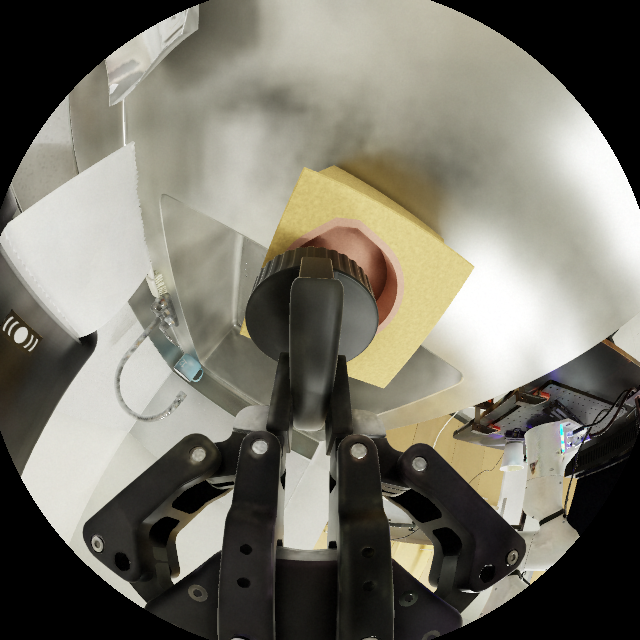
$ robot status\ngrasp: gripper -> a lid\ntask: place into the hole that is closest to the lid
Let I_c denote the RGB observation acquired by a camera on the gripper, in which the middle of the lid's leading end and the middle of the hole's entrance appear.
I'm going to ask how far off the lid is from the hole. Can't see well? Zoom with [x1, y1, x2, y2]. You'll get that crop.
[160, 140, 490, 470]
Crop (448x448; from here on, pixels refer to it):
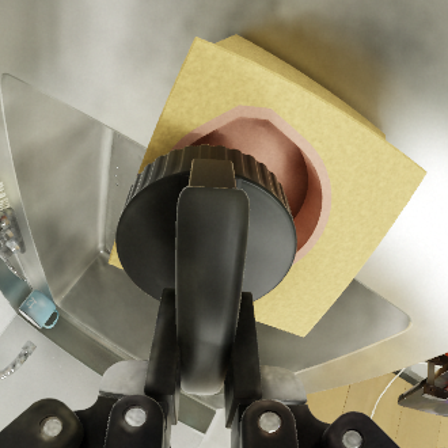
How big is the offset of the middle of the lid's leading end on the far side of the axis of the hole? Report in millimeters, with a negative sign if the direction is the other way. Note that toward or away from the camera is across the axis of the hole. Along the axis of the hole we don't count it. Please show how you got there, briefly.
Leading end at (206, 220), hole at (243, 206)
Gap along the axis ≈ 6.9 mm
Pushed straight in, it lands at (207, 214)
Its miss has a component of 8.8 px away from the camera
Scale that way ≈ 2.1 px/mm
Offset = 8.8 / 2.1 = 4.2 mm
So: 4.2
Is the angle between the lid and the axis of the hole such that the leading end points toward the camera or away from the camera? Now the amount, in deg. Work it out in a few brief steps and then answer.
If it were straight, the lid would be seen about 26° from end-on
It's seen about 35° from end-on
Its tail end leans 35 - 26 = 9° away from the camera, so its leading end points toward the camera
So: Toward, 9 deg
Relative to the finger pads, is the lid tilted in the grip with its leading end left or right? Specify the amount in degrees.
Left, 1 deg
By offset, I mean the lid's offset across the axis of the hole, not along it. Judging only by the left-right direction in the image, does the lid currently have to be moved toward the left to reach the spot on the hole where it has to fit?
No
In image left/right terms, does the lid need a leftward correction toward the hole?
No
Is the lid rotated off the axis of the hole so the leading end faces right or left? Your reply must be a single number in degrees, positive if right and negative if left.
-3
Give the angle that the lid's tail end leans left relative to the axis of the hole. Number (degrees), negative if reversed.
-3
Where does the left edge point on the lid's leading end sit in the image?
(126, 220)
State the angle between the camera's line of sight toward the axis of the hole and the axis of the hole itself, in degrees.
23 deg
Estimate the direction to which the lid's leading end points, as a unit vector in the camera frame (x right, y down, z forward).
[-0.01, -0.63, 0.77]
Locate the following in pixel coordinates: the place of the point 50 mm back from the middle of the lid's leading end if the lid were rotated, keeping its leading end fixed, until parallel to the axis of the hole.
(194, 297)
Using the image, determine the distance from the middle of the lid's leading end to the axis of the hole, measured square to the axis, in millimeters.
16.1 mm
